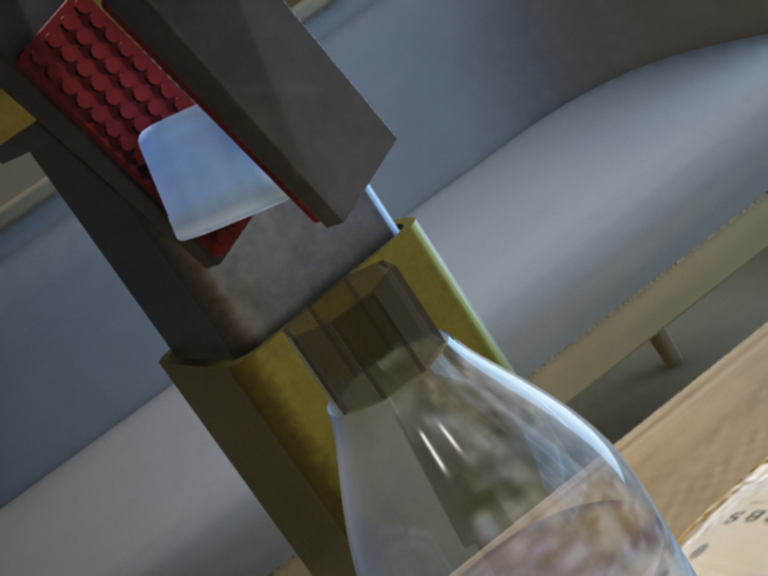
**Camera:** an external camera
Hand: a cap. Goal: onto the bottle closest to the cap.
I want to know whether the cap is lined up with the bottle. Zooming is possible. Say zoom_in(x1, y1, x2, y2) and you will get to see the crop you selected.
zoom_in(70, 110, 440, 480)
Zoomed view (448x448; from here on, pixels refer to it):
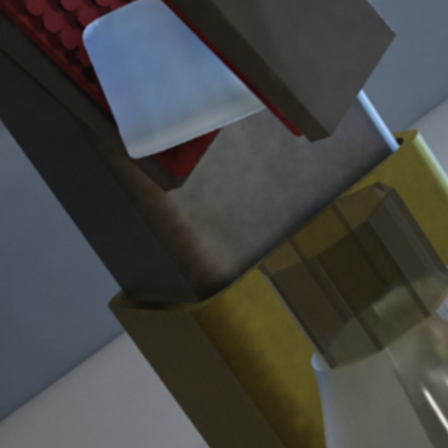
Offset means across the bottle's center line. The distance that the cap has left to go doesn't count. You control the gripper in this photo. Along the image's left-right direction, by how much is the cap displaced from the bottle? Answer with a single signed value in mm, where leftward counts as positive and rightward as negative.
+3.9 mm
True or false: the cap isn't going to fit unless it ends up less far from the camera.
True
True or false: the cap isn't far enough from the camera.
False
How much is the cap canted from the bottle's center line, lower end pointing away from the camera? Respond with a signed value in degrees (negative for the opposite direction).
-8
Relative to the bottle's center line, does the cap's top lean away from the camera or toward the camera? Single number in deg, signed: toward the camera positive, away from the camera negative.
-8
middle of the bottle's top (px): (324, 228)
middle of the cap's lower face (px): (225, 123)
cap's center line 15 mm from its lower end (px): (187, 35)
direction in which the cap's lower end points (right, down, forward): [0.38, 0.92, 0.11]
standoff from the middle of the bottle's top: 23.1 mm
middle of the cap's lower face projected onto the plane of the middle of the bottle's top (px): (303, 239)
